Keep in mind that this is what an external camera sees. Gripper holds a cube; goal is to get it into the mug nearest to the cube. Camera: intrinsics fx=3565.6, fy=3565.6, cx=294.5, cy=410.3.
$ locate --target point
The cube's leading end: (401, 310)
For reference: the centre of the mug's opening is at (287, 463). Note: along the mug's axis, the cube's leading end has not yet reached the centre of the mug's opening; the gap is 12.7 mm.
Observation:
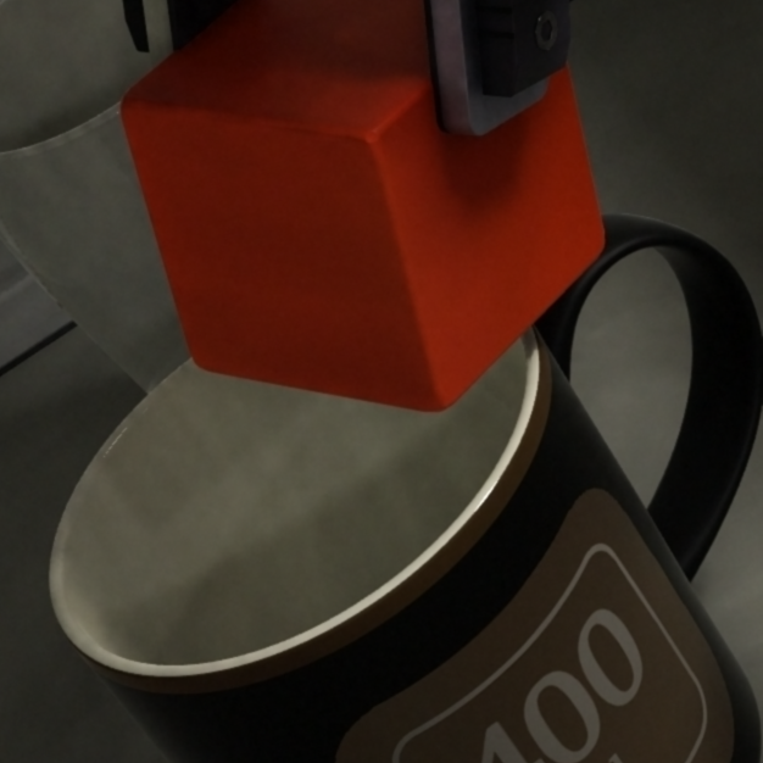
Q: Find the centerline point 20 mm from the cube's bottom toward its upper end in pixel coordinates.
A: (375, 202)
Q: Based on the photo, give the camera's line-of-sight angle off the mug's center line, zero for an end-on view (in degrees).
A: 57
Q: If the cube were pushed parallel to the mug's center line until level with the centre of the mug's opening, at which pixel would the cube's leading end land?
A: (438, 366)
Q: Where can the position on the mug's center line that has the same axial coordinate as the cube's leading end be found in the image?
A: (249, 408)
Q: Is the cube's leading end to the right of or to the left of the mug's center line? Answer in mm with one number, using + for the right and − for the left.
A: 29
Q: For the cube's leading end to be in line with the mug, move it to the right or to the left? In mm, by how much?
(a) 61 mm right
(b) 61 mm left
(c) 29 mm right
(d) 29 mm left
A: d
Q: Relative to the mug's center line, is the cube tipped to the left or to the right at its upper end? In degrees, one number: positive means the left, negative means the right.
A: -16
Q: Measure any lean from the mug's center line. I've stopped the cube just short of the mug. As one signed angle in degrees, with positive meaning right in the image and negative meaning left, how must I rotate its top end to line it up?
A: -16°
